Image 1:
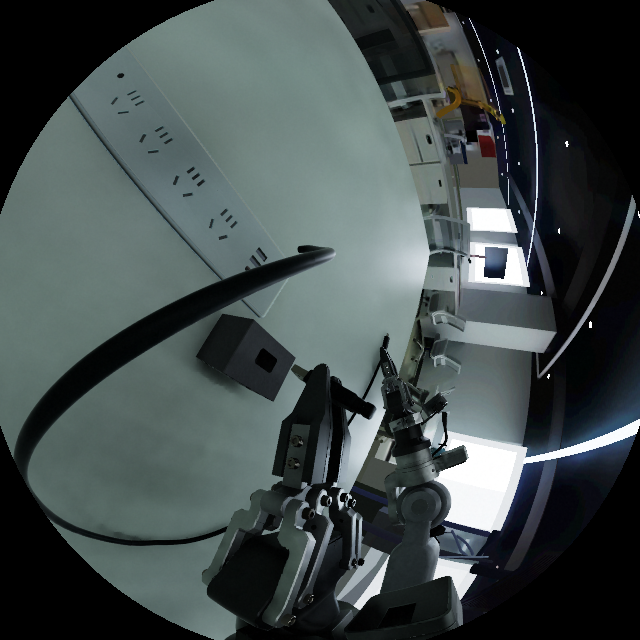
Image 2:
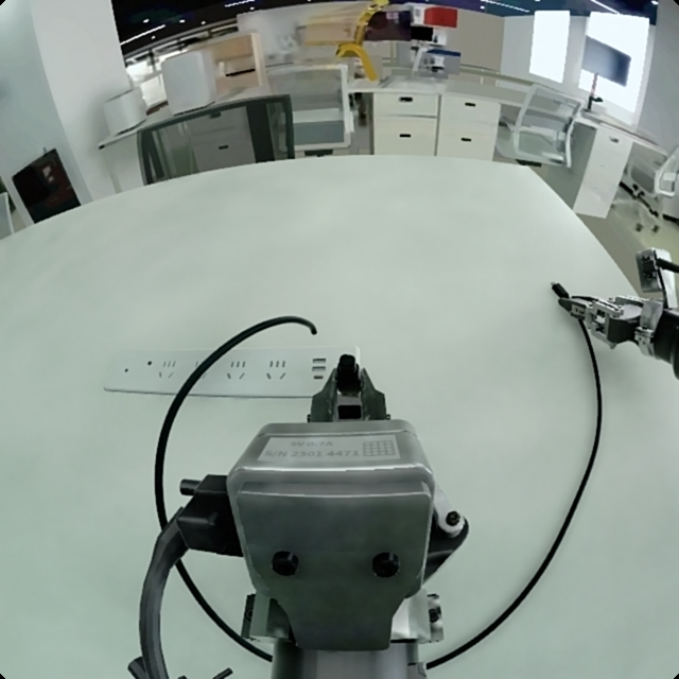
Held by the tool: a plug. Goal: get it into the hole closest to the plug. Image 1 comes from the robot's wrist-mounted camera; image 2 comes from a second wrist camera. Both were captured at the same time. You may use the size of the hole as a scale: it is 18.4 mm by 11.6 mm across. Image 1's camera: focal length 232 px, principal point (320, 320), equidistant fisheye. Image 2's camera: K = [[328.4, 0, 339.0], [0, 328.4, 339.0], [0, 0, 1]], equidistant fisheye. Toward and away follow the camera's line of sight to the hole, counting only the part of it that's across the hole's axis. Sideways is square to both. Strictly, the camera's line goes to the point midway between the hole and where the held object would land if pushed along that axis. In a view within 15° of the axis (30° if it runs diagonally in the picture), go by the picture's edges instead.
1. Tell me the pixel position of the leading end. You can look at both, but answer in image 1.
(297, 371)

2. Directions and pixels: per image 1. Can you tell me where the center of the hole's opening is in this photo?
(266, 360)

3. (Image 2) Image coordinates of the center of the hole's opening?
(349, 411)

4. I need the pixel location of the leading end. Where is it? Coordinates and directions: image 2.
(350, 394)

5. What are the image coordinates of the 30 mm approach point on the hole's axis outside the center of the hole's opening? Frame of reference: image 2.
(347, 392)

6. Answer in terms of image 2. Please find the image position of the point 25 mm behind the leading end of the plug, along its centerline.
(349, 380)

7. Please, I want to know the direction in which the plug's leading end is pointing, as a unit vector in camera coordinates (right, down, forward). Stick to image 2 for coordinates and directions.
[0.06, 0.49, 0.87]

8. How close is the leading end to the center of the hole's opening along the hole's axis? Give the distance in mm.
26.7 mm

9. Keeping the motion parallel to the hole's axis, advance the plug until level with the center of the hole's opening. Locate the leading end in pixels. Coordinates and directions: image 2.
(351, 411)

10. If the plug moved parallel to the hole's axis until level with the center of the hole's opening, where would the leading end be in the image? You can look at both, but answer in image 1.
(268, 361)

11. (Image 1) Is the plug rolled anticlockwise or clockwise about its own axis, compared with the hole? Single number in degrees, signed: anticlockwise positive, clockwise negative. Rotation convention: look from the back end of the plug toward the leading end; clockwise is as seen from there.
-7

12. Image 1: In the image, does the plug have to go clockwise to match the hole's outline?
No.

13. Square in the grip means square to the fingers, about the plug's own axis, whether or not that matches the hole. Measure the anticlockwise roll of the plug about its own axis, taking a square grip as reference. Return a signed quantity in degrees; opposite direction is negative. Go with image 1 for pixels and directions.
-8

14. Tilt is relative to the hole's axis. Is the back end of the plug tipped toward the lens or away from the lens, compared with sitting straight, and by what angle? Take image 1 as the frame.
Toward the lens, 2°

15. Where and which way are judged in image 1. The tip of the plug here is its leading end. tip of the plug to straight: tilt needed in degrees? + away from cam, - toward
-2°

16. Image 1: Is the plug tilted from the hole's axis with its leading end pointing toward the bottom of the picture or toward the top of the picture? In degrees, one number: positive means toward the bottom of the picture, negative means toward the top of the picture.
-9

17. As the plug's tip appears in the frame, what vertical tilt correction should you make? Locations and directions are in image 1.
Tip tilted down

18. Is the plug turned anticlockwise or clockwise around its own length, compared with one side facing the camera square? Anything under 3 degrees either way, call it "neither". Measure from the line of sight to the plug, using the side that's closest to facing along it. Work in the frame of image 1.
clockwise
